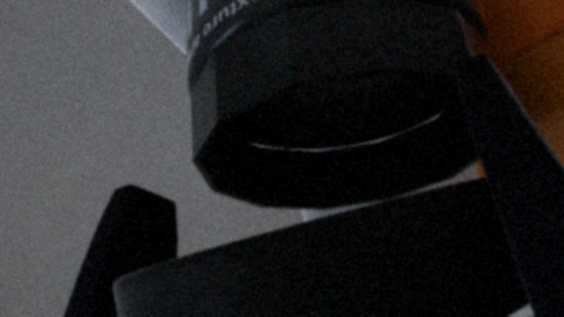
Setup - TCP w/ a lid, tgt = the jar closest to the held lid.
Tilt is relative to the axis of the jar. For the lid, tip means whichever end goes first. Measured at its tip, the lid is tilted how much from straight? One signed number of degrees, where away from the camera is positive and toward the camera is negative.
-17°
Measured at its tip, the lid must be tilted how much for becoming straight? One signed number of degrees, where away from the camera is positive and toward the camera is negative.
+17°
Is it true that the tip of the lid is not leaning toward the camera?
No
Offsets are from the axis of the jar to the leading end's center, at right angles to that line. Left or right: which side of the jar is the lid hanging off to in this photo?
left
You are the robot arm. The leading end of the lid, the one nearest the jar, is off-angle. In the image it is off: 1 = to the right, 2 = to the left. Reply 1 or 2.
2
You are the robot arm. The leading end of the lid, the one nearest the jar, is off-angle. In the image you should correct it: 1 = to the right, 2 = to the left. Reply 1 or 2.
1
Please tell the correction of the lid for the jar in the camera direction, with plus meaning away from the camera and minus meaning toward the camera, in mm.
+6.6 mm
